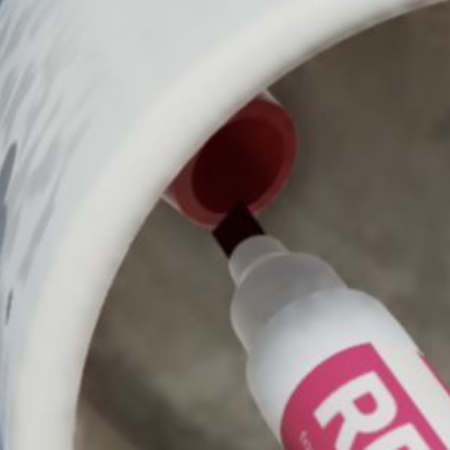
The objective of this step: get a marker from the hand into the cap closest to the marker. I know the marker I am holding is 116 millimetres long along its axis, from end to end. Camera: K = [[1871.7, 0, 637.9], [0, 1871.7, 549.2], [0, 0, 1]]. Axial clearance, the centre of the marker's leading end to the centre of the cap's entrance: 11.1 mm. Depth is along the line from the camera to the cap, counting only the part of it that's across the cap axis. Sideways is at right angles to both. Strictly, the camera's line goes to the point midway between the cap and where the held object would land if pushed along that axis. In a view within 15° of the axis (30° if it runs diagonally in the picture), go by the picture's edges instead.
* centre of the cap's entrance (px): (238, 165)
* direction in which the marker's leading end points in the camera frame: [-0.49, -0.63, 0.60]
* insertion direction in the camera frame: [-0.66, -0.60, 0.44]
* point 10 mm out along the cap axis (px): (290, 212)
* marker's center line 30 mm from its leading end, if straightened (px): (407, 378)
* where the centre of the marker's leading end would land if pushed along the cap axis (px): (177, 165)
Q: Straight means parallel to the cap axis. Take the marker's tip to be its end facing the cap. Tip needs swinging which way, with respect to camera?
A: Toward the camera.
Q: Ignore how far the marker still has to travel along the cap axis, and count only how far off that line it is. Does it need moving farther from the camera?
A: Yes.
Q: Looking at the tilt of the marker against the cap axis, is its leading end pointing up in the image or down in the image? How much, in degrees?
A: up, 8°
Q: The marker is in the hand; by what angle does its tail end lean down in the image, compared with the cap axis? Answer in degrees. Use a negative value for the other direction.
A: +8
